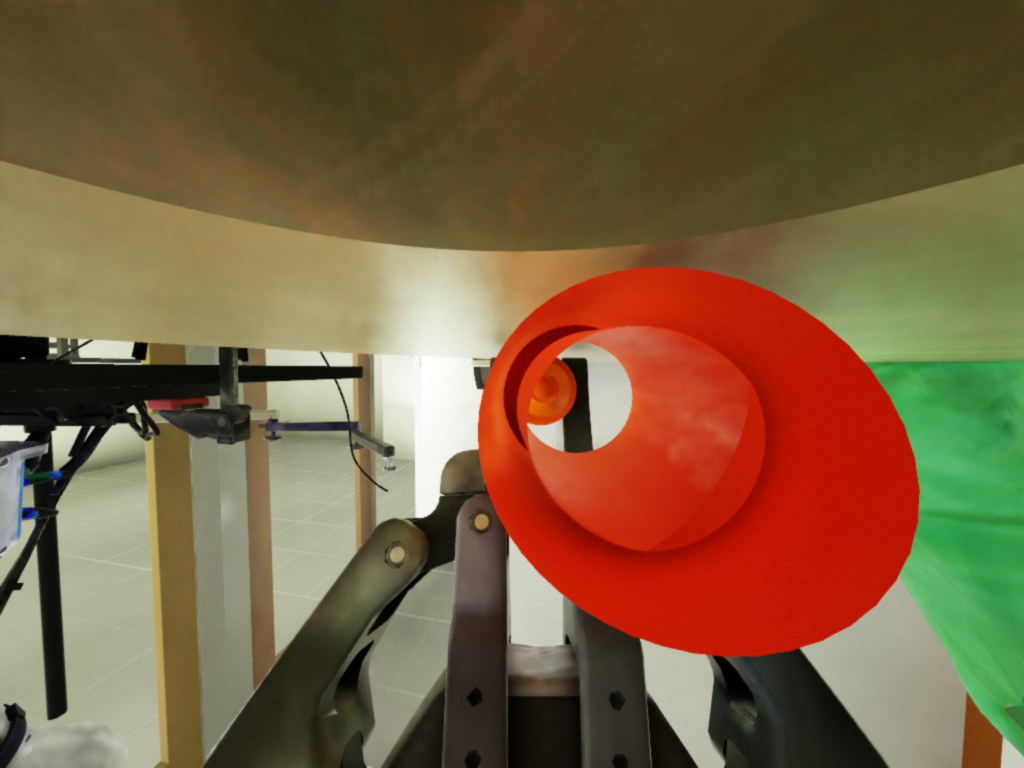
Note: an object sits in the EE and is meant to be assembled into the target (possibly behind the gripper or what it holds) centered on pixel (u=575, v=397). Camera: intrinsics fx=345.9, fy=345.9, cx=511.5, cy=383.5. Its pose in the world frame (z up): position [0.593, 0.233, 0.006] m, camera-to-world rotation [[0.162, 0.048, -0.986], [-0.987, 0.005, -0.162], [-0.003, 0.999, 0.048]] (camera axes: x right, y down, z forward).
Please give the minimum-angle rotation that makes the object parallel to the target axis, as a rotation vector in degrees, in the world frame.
[1, -4, 1]

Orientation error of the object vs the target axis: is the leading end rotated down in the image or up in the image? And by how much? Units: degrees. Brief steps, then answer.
Leading end at (545, 387)
50 mm back along its center line: (535, 390)
If it were straight, that would be at (537, 379)
The difference has a component of 11.0 px down in the image
At about 3.06 px/mm, that's 11.0 / 3.06 = 3.6 mm
Its rear end leans asin(3.6 / 50) = 4° that way, so its leading end points up in the image
Final answer: up, 4°

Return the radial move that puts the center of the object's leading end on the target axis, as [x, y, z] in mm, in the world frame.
[0.4, -2.1, -0.1]

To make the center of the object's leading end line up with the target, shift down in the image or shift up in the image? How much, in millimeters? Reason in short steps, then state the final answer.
Leading end at (545, 387), target at (575, 397)
Gap along the axis ≈ 25.0 mm
Pushed straight in, it lands at (556, 398)
Its miss has a component of 1.3 px down in the image
Scale that way ≈ 9.05 px/mm
Offset = 1.3 / 9.05 = 0.1 mm
Final answer: up, 0.1 mm

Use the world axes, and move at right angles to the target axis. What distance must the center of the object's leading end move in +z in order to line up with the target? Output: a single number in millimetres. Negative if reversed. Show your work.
Move right ≈ 2.1 mm, along [0.21, -0.98, 0.00]
Move down in the image ≈ -0.1 mm, along [0.01, 0.00, 1.00]
z: 2.1 × 0.0 + -0.1 × 1.0 = -0.1 mm
Final answer: -0.1
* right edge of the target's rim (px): (632, 397)
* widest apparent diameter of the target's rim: 112 px
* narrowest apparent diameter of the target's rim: 109 px
